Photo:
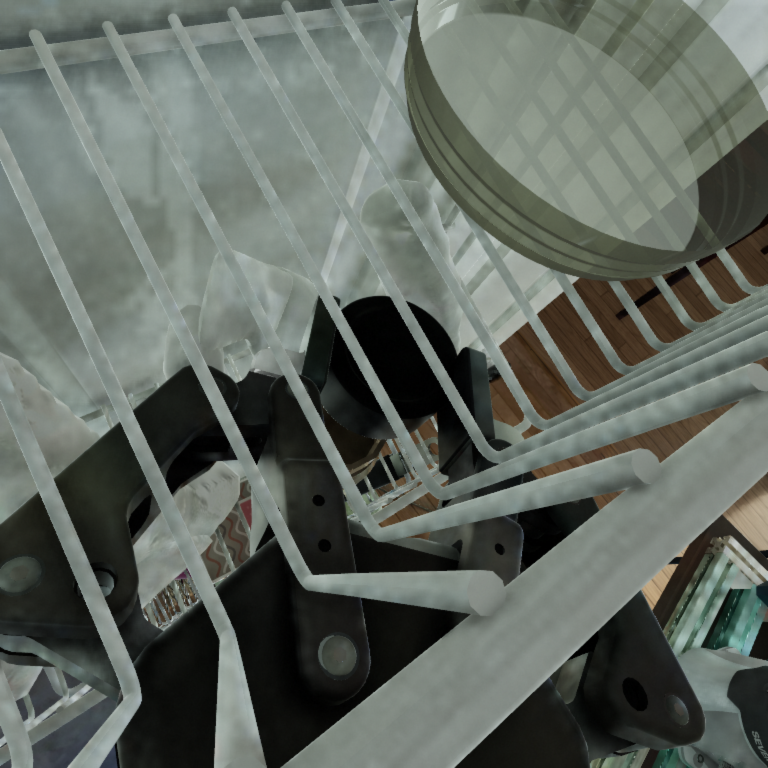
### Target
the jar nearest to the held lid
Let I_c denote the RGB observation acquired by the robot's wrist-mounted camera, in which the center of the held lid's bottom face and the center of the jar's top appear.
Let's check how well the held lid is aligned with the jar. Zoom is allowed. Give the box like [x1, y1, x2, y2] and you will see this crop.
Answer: [210, 280, 490, 560]
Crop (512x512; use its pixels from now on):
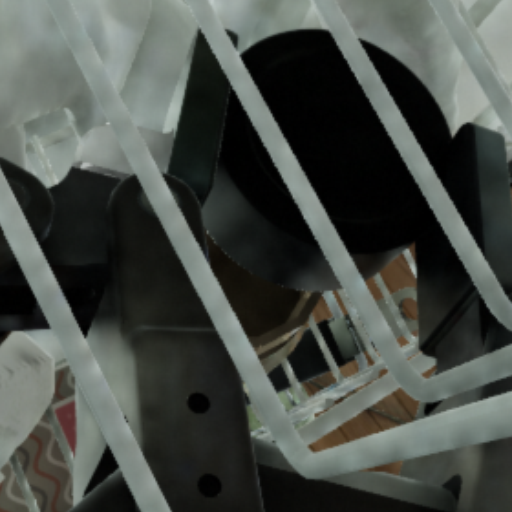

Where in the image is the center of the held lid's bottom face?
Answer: [302, 181]

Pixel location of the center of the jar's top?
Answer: [237, 250]

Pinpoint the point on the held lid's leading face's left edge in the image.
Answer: [185, 163]

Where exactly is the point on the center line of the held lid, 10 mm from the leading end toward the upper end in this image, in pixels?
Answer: [322, 156]

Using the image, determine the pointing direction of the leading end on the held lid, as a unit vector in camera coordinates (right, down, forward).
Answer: [-0.35, 0.44, 0.82]

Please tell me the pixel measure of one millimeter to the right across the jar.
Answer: 5.0

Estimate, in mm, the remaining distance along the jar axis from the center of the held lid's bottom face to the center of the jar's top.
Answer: 18 mm

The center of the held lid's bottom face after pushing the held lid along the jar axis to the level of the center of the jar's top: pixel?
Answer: [279, 213]

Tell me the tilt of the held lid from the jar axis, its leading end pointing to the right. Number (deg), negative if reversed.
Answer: -5

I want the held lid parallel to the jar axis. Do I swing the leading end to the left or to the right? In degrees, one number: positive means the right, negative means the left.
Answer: 5

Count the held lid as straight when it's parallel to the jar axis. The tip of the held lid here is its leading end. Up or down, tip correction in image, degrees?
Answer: Up 6°

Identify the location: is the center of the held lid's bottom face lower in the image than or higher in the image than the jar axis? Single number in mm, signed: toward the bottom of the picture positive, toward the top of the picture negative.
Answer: -9

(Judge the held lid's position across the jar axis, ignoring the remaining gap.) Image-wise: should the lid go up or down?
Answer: Down
